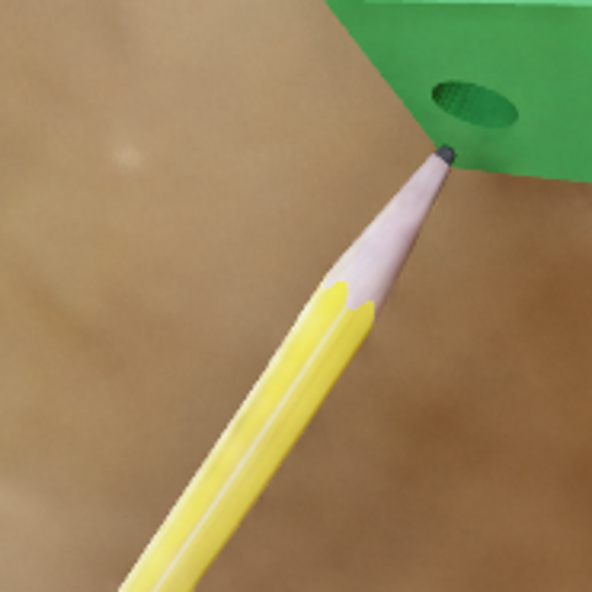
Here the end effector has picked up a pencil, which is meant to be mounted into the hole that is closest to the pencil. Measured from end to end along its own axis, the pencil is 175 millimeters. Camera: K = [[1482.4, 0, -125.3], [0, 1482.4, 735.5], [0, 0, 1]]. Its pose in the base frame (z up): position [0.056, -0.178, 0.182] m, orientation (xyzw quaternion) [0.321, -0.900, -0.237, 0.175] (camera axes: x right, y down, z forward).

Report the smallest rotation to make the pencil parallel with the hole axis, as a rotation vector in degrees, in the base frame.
[19, 4, -2]
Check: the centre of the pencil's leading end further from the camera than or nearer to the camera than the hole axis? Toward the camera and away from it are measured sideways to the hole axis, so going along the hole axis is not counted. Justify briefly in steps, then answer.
Leading end at (451, 146), hole at (474, 105)
Gap along the axis ≈ 2.2 mm
Pushed straight in, it lands at (462, 125)
Its miss has a component of 23.4 px further from the camera
Scale that way ≈ 4.54 px/mm
Offset = 23.4 / 4.54 = 5.2 mm
=> further
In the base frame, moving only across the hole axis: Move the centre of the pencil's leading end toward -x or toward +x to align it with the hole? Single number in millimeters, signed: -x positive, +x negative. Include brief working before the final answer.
Move to the right ≈ 0.3 mm, along [-0.78, -0.34, 0.52]
Move further from the camera ≈ -5.2 mm, along [-0.60, 0.17, -0.78]
x: 0.3 × -0.78 + -5.2 × -0.6 = 2.9 mm
=> -2.9
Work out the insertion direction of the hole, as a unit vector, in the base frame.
[0.18, -0.92, -0.34]
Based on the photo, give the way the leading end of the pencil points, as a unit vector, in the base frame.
[0.23, -0.97, 0.00]
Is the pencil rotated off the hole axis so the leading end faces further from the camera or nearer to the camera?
nearer
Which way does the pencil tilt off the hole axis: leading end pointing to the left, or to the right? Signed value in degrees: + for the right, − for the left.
9
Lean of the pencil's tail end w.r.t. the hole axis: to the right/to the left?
left
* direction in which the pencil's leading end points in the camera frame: [0.48, -0.78, -0.41]
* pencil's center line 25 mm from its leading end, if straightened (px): (337, 379)
